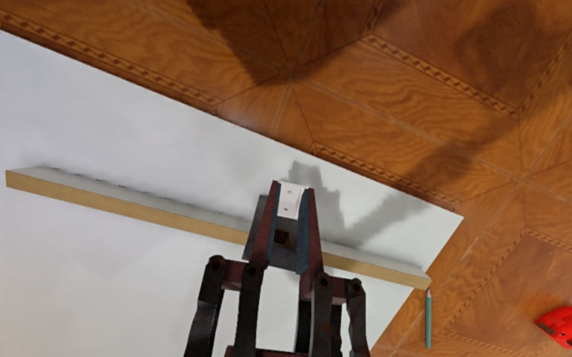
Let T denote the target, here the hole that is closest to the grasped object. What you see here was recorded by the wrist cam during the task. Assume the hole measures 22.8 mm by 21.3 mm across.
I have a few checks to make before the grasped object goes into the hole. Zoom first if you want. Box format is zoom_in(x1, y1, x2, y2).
zoom_in(240, 170, 340, 270)
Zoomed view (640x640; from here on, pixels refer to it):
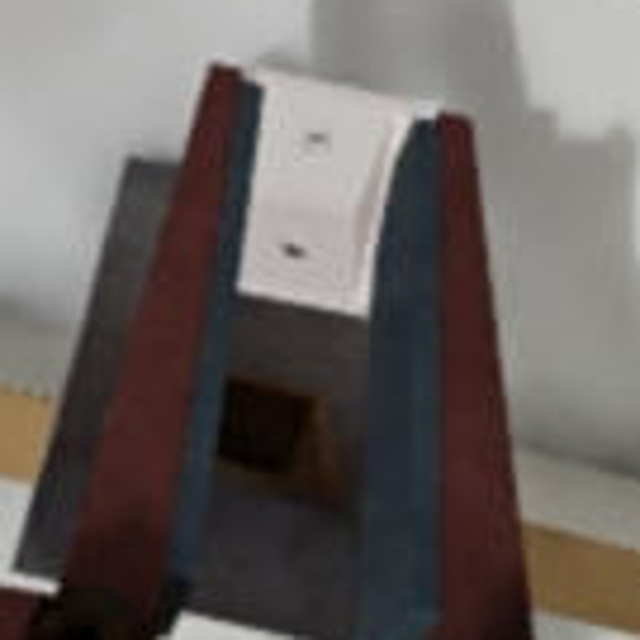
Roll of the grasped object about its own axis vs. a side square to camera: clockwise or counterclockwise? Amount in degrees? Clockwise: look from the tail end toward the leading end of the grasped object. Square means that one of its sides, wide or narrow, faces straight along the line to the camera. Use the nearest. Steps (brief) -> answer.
Across its leading end, its midline runs from (219, 229) to (364, 259)
Square to the camera, that would run from (222, 217) to (363, 270)
So it's rolled about 12° counterclockwise
Answer: 12° counterclockwise
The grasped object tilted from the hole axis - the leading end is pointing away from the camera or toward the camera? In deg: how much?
26° away
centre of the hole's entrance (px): (244, 420)
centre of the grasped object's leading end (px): (292, 244)
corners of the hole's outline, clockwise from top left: (173, 362), (313, 399), (323, 486), (165, 445)
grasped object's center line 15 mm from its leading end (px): (318, 172)
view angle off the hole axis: 59°
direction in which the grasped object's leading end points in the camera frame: [-0.23, 0.74, 0.64]
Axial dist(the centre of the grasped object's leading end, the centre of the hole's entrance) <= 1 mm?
no
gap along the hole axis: 28.4 mm
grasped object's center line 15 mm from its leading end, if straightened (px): (326, 147)
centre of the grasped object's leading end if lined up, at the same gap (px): (305, 248)
